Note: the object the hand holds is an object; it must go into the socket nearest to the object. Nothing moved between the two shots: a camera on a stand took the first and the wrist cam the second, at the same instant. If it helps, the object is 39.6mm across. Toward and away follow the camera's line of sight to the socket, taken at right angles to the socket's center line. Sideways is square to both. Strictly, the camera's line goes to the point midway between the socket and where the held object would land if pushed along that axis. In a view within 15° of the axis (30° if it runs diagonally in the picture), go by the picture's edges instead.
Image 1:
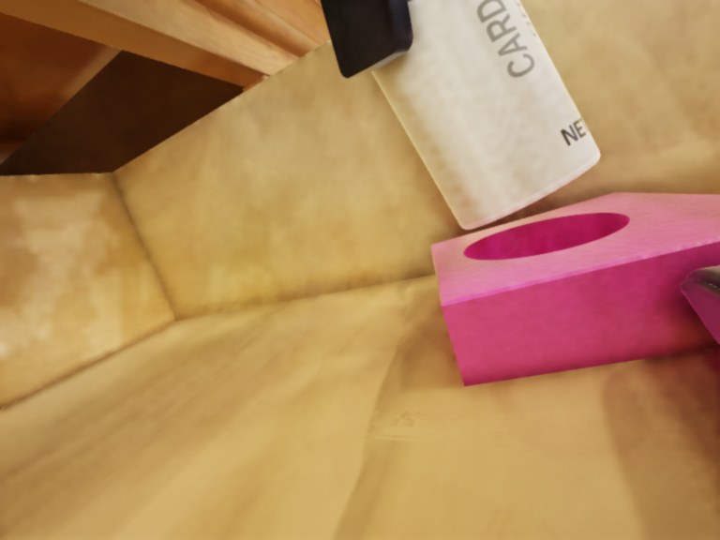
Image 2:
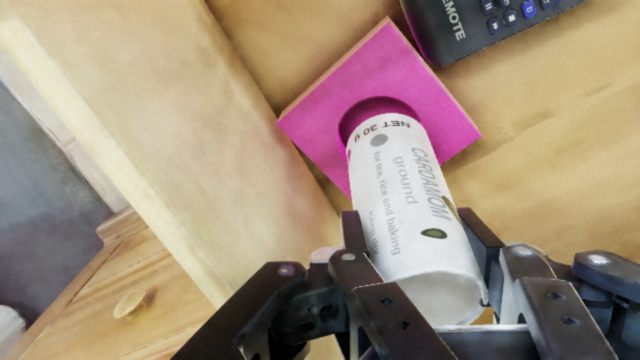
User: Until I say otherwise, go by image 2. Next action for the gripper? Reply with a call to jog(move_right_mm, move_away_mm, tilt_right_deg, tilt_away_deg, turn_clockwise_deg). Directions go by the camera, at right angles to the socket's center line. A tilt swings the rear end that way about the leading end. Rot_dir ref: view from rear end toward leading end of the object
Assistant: jog(-3.3, 0.3, -6, -13, 0)
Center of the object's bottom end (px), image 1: (524, 196)
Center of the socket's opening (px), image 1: (536, 235)
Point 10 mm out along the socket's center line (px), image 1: (529, 204)
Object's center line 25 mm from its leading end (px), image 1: (483, 122)
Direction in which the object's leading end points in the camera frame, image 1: [0.52, 0.85, 0.07]
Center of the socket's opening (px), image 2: (379, 138)
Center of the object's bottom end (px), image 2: (386, 147)
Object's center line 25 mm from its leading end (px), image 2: (395, 180)
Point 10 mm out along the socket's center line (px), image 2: (379, 146)
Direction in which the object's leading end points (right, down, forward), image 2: [-0.03, -0.64, 0.76]
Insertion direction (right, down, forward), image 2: [0.11, -0.46, 0.88]
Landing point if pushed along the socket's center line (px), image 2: (385, 137)
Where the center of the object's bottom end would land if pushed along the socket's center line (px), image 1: (534, 238)
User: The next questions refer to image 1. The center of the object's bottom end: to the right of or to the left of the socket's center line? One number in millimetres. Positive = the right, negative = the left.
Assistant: -0.8
